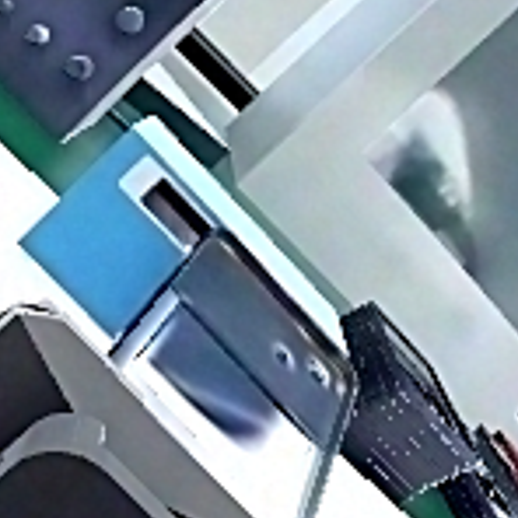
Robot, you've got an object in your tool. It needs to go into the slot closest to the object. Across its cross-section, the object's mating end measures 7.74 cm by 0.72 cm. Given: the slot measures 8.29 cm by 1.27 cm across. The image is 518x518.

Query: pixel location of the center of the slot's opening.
(228, 269)
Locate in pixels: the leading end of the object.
(286, 303)
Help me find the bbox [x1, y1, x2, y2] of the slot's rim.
[138, 175, 315, 359]
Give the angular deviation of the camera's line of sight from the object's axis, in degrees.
30°
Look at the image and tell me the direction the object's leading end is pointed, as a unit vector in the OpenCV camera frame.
[0.29, -0.45, 0.85]
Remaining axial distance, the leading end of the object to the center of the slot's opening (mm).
Can't tell exactly when looking along the axis: probably 4 to 35 mm. A look from the side would settle it.
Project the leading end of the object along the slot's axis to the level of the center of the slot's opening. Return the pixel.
(285, 294)
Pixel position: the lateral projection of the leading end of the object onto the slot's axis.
(227, 277)
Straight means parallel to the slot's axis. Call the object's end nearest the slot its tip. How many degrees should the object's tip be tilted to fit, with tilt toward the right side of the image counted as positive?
-15°
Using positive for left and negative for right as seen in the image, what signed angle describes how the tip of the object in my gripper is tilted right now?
-15°
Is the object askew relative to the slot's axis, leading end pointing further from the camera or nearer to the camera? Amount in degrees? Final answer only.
Nearer, 10°
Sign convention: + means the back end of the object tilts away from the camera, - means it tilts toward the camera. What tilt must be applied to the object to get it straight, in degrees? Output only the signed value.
-10
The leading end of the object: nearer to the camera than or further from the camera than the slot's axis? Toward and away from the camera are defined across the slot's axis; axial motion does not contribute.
Further
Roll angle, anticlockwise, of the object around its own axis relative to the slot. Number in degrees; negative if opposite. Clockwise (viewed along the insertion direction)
0
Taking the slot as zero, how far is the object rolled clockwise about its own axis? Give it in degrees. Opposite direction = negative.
0
